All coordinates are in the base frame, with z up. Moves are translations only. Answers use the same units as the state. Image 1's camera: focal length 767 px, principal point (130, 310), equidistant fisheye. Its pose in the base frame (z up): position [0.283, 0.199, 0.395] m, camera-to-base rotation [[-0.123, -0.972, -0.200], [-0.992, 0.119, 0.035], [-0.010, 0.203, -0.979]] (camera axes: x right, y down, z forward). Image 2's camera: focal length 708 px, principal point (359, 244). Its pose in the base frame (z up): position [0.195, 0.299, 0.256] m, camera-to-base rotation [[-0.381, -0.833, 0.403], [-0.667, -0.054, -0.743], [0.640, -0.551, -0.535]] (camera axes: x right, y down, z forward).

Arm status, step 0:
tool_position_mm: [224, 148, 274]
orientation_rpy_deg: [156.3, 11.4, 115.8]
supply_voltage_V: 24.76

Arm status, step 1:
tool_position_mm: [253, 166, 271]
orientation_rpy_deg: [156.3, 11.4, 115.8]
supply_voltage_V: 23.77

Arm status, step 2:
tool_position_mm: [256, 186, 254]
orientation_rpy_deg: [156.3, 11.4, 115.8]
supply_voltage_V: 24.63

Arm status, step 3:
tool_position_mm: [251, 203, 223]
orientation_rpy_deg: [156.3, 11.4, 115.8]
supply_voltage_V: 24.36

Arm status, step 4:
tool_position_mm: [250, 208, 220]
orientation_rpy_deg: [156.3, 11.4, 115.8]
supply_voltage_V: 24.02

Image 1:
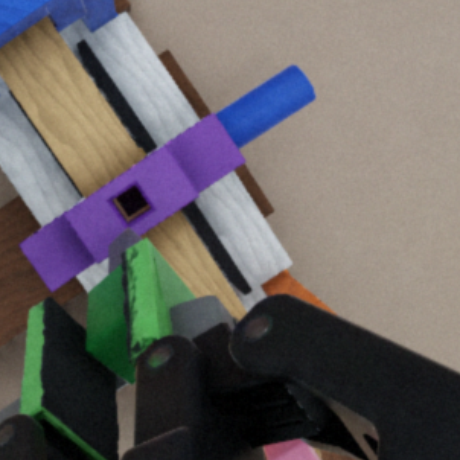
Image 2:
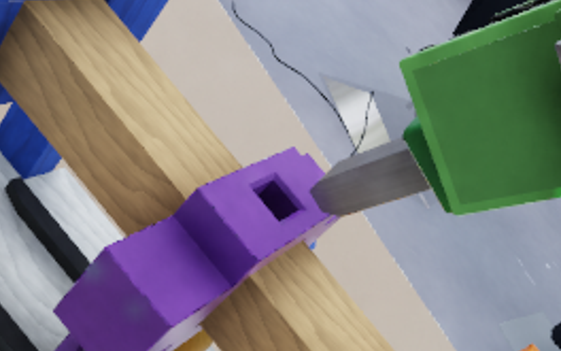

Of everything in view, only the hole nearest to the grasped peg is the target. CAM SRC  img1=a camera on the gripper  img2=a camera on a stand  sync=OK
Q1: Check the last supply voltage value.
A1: 24.02 V
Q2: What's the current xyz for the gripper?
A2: [250, 208, 220]
